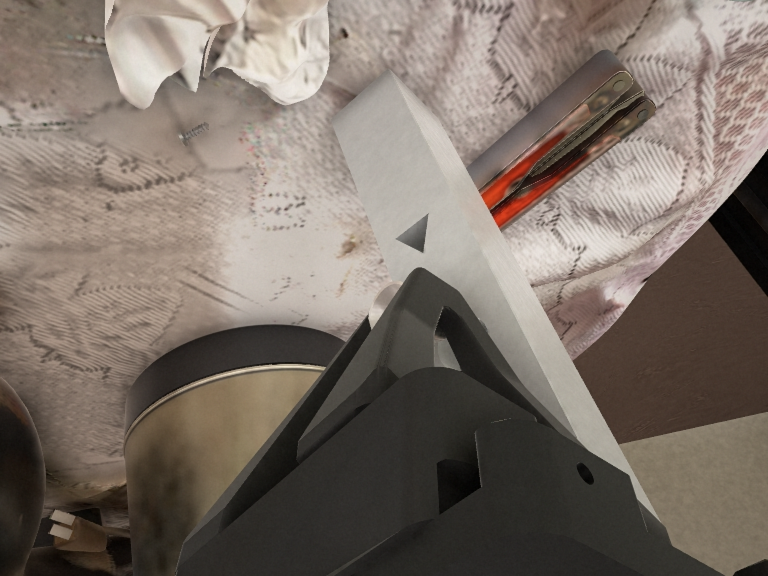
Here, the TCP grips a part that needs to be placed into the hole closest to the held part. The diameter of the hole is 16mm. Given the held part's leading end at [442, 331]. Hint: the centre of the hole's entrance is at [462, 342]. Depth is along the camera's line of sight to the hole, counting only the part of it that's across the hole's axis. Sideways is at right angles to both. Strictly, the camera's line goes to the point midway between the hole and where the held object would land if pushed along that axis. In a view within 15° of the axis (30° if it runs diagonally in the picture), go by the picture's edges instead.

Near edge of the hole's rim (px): [483, 355]
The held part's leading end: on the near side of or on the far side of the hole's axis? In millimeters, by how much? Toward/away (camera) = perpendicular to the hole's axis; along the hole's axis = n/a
Near side, 1.5 mm
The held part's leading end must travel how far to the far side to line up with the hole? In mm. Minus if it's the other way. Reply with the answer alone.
1.5
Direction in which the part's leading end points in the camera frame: [0.73, 0.30, 0.61]
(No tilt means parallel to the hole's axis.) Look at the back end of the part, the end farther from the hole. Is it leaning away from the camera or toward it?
Away
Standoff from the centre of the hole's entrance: 12.0 mm
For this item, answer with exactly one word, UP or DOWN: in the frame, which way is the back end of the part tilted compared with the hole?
DOWN
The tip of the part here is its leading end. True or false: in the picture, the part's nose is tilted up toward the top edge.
True
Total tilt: 10 deg
